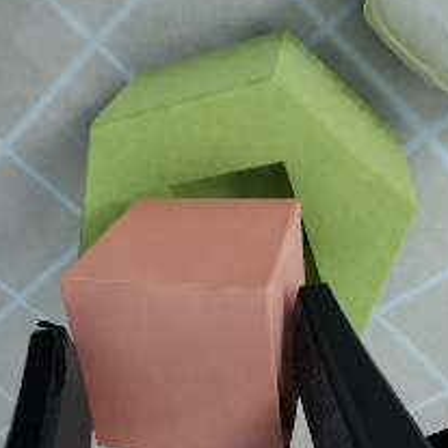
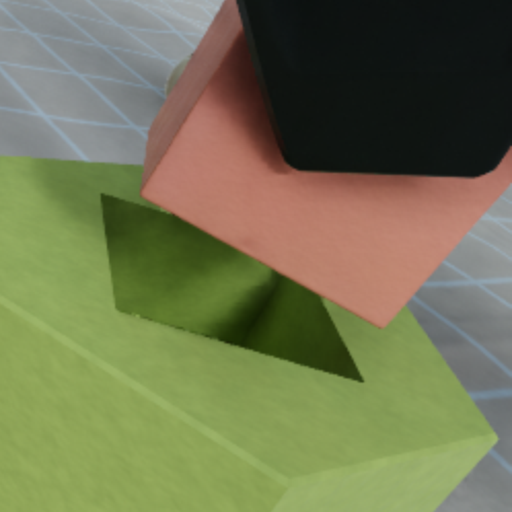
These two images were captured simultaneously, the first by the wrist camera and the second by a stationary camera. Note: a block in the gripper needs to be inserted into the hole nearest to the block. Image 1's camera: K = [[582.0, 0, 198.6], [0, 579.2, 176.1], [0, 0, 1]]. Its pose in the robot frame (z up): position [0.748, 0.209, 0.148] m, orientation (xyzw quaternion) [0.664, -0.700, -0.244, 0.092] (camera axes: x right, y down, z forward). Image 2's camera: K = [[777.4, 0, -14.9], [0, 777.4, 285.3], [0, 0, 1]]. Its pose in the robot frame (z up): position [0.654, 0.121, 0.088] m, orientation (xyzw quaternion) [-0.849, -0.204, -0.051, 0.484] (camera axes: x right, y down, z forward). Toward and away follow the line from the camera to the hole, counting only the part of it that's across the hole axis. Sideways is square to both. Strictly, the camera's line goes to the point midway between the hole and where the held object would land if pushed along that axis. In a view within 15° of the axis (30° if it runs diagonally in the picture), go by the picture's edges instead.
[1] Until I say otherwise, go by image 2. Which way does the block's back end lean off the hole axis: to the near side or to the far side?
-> far side
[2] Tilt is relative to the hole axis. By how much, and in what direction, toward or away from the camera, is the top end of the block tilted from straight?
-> 6° away from the camera
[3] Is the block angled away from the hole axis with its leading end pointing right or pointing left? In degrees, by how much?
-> left, 6°
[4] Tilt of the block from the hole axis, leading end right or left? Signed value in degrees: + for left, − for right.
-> 6
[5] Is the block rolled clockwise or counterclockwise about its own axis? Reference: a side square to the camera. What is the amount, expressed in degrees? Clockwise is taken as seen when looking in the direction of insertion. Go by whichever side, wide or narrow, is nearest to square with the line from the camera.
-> counterclockwise, 14°
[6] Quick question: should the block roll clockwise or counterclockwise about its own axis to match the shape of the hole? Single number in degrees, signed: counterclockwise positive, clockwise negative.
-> 11
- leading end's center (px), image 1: (224, 271)
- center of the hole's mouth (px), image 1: (230, 243)
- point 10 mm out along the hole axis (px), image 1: (223, 269)
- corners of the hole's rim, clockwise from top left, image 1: (133, 193), (283, 159), (325, 293), (186, 313)
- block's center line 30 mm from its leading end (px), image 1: (181, 358)
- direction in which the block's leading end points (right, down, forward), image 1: [0.28, -0.35, 0.89]
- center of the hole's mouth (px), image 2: (218, 277)
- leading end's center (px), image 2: (249, 218)
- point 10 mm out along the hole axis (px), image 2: (249, 221)
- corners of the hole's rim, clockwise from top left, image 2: (99, 192), (296, 252), (367, 384), (114, 310)
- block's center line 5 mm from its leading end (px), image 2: (269, 189)
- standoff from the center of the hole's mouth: 10.5 mm
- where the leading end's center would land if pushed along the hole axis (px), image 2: (216, 277)
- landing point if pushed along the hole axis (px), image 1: (231, 244)
